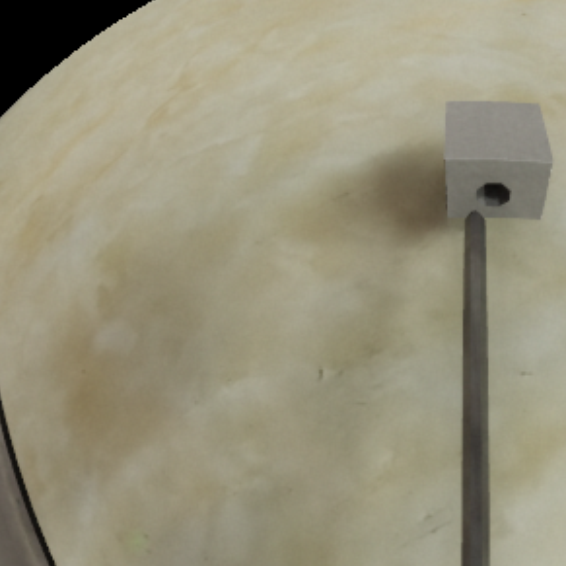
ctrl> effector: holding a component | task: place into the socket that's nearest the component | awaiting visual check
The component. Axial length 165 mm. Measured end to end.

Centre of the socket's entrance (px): [493, 195]
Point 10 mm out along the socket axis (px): [495, 219]
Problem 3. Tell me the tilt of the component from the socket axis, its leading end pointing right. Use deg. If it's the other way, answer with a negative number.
+1
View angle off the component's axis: 41 degrees
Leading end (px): [474, 212]
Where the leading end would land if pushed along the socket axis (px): [474, 199]
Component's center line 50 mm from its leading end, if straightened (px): [480, 380]
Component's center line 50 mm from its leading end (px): [475, 379]
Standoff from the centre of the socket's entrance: 5.7 mm
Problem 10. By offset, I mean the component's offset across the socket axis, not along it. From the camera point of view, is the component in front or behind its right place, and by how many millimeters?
Behind, 1.3 mm
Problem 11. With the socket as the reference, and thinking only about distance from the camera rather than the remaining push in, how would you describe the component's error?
Further from the camera than the target
